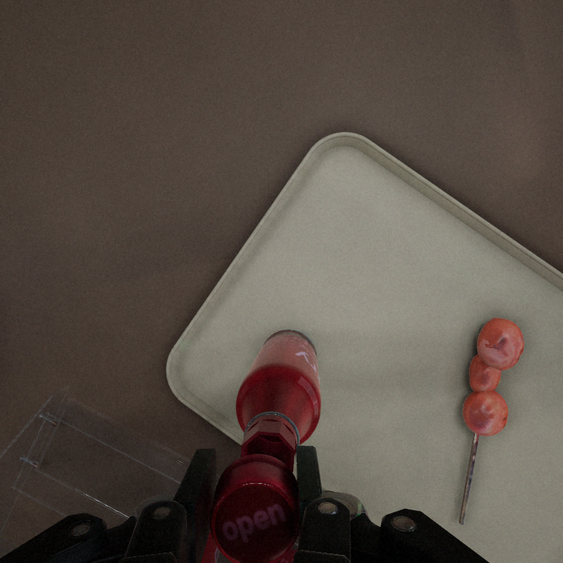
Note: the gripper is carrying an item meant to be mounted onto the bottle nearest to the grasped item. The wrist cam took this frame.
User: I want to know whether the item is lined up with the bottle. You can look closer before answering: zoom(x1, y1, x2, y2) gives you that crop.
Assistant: zoom(150, 373, 340, 563)
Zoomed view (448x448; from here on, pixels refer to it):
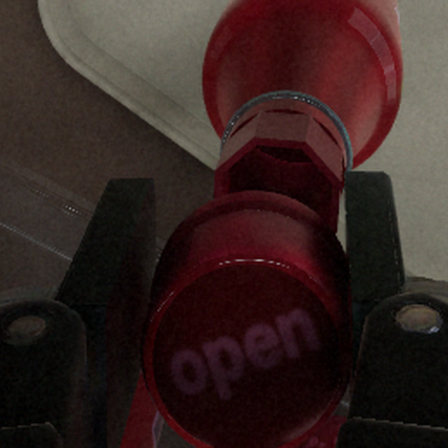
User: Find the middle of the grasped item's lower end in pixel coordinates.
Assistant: [253, 290]
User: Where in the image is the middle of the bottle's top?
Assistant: [275, 201]
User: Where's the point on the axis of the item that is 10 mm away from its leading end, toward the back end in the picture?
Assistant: [249, 326]
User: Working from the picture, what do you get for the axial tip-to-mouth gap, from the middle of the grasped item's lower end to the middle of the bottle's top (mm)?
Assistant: 30.4
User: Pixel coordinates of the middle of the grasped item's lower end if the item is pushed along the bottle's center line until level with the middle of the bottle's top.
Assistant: [274, 195]
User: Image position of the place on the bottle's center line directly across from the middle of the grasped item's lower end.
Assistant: [255, 297]
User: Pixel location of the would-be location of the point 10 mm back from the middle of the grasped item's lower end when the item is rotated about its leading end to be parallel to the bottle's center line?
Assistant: [244, 330]
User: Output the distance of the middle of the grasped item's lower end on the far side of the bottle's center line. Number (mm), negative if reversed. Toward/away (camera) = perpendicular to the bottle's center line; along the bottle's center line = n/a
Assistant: -0.9
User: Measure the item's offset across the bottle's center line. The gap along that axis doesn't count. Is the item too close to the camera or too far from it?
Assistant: Too close
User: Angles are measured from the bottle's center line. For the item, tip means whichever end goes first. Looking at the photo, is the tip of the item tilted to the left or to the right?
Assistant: To the left.
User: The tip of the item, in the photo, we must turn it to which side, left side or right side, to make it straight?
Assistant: right
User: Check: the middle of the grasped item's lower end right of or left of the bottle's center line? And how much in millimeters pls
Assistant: 0.5 mm left
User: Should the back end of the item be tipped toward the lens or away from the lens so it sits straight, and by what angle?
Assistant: Away from the lens, 4°
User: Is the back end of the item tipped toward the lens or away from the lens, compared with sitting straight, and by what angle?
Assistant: Toward the lens, 4°
